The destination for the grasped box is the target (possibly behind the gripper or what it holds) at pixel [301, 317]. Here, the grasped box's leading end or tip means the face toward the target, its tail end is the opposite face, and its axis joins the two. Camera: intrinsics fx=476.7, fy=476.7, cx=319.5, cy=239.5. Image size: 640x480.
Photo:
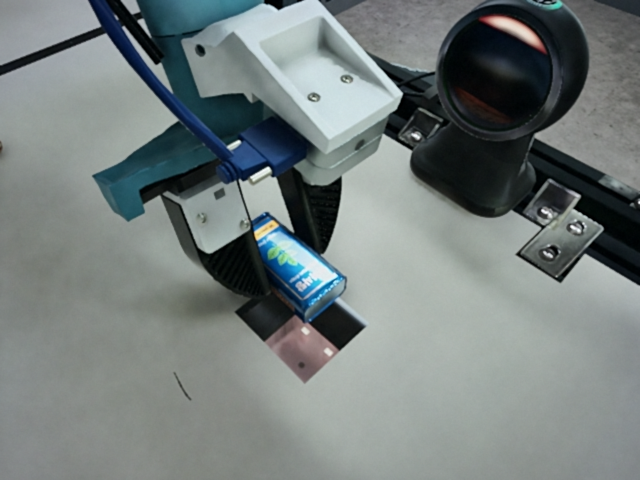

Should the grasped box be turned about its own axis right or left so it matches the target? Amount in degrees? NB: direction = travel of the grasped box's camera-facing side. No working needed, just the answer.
0°

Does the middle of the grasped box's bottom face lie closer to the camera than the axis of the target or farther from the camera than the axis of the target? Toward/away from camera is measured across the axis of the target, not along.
farther
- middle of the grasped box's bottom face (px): [285, 273]
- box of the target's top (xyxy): [232, 262, 370, 384]
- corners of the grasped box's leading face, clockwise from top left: [230, 254], [268, 228], [344, 293], [305, 325]
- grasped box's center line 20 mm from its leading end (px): [285, 256]
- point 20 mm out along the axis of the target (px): [301, 302]
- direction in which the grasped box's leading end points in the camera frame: [-0.03, 0.62, 0.78]
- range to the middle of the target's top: 33.0 cm
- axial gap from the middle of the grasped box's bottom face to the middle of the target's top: 13 mm
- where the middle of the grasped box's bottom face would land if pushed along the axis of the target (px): [286, 283]
